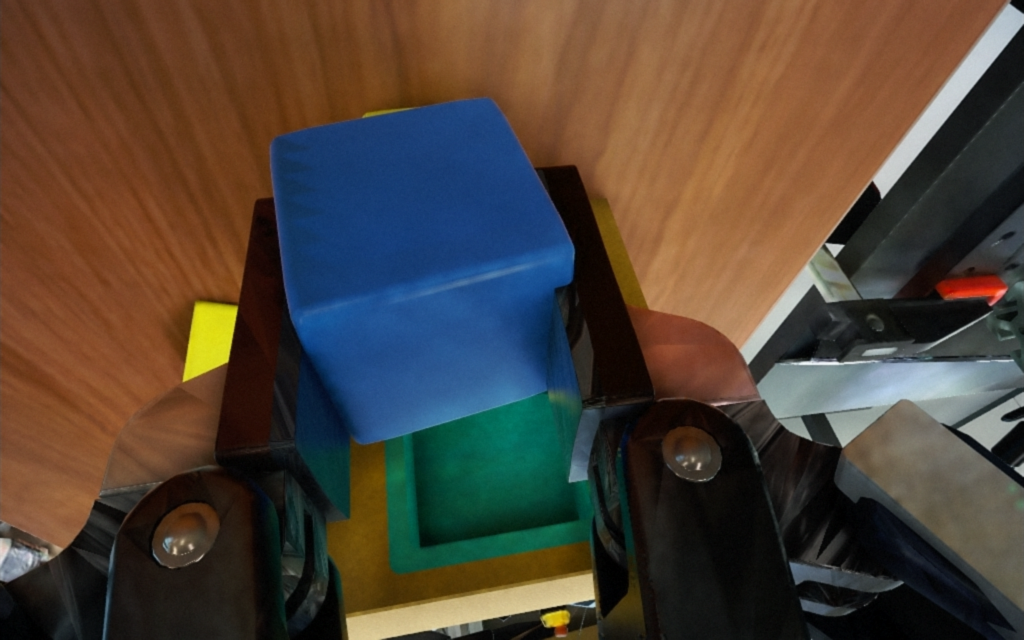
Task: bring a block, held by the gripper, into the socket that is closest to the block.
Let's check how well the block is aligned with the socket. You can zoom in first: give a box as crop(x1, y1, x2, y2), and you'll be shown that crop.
crop(230, 50, 810, 630)
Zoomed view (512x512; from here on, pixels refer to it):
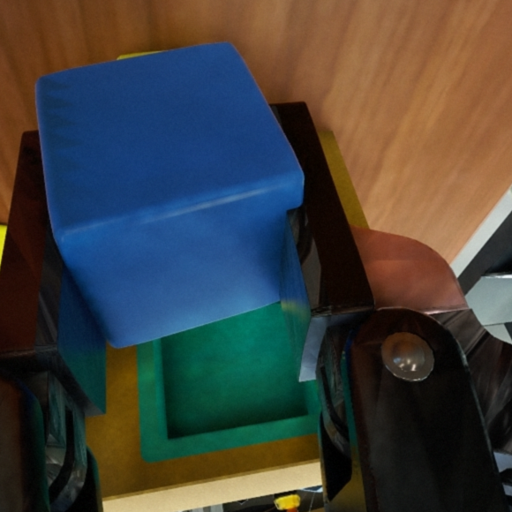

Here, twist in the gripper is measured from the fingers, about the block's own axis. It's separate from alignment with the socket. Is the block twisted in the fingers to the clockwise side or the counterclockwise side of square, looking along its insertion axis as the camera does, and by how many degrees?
the counterclockwise side, 9 degrees

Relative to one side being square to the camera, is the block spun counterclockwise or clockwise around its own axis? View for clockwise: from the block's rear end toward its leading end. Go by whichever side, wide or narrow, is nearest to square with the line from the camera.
Counterclockwise

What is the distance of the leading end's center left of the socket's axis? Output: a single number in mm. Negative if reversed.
+7

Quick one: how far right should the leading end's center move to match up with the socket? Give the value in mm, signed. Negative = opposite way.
+7

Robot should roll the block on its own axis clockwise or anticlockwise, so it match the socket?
clockwise

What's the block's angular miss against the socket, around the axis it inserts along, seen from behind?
9 degrees counterclockwise

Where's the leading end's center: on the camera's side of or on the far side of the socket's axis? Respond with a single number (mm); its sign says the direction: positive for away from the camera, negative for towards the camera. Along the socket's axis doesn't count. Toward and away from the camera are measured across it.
+5

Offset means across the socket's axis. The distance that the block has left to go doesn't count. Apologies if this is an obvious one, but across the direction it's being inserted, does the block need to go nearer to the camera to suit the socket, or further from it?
nearer

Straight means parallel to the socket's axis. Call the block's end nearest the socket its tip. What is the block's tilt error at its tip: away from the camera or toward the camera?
The tip is off by 2° toward the camera.
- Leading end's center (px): [181, 253]
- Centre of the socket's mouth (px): [229, 347]
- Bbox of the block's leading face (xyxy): [85, 173, 290, 355]
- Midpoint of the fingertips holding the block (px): [176, 157]
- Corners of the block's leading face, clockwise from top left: [85, 209], [235, 173], [290, 302], [111, 355]
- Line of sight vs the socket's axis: 23°
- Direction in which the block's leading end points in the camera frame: [0.00, 0.59, 0.81]
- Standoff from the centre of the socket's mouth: 35 mm
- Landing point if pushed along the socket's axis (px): [196, 333]
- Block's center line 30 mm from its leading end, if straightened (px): [156, 125]
